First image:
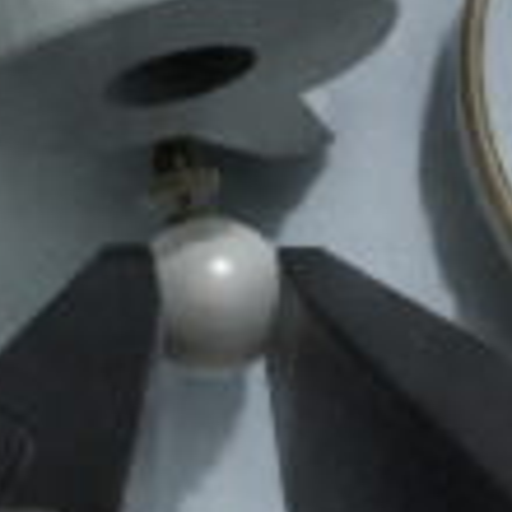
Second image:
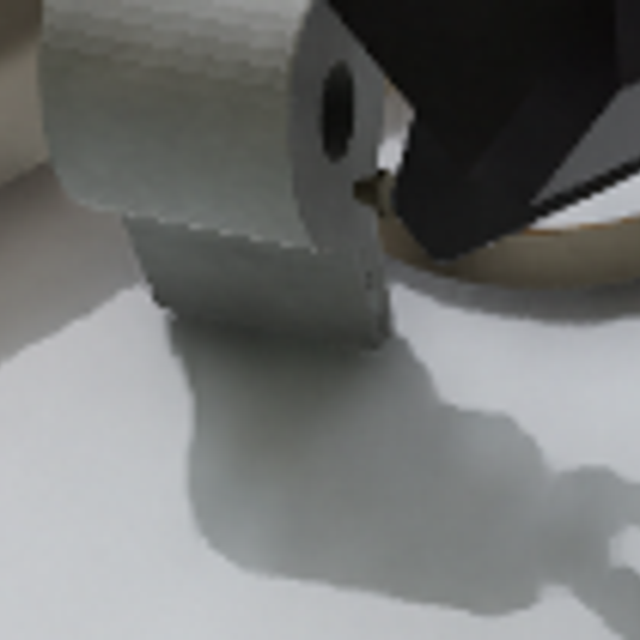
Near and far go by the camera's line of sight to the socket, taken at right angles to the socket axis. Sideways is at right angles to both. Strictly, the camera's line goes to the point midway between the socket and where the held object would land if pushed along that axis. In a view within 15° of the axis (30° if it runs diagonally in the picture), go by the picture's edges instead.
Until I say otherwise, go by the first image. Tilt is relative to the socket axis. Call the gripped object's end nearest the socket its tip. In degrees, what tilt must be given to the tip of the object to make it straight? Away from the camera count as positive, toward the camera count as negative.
-4.2°

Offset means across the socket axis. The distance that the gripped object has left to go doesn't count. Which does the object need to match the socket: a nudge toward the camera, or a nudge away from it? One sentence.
It needs a nudge toward the camera.

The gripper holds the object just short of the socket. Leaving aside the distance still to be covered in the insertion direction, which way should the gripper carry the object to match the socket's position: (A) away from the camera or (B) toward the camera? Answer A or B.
B

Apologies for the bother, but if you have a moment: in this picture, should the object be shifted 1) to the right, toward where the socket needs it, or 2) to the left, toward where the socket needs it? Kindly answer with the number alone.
1
